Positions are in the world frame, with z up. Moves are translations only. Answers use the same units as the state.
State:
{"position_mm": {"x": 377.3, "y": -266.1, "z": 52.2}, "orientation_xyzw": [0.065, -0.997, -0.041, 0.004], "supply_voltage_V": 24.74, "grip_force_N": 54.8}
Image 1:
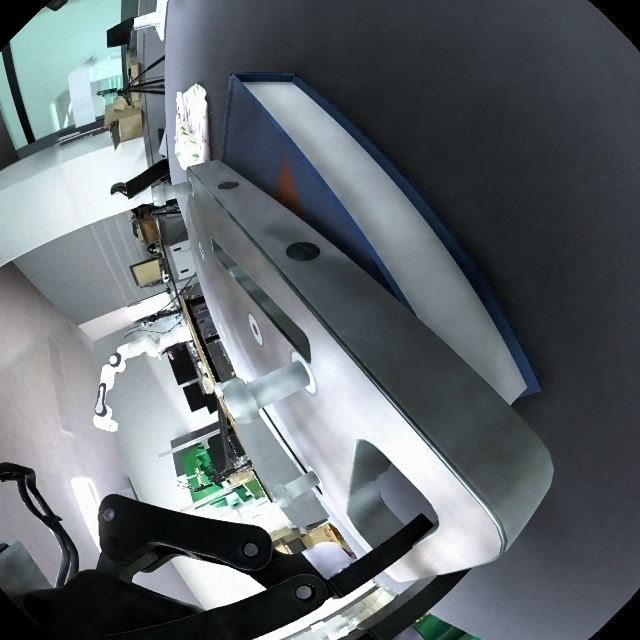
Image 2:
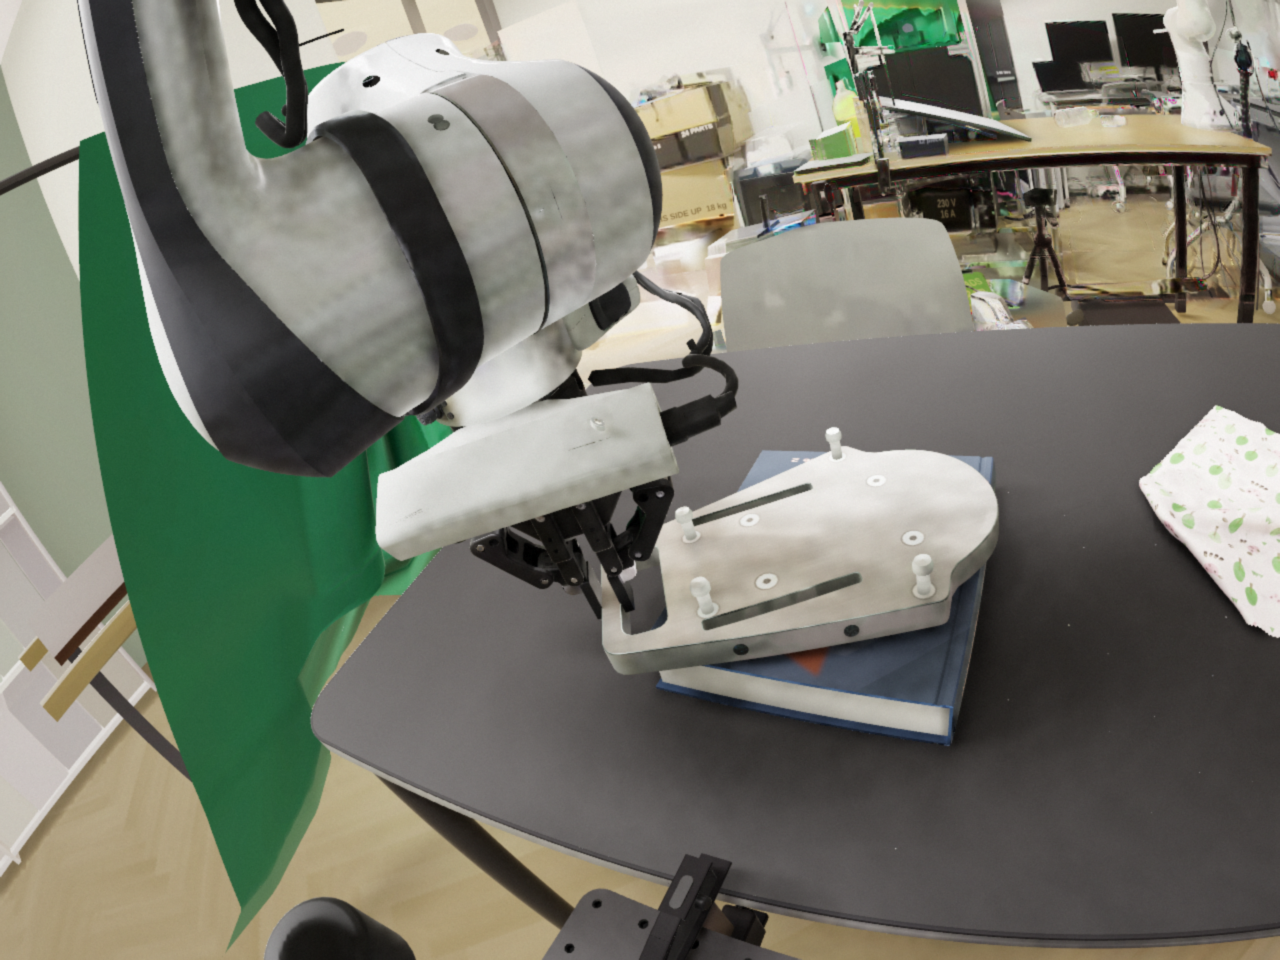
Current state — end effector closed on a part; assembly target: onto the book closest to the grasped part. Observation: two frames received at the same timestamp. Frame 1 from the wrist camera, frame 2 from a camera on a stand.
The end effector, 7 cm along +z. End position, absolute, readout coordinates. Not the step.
{"x": 377.3, "y": -266.1, "z": 122.2}

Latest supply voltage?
24.74 V
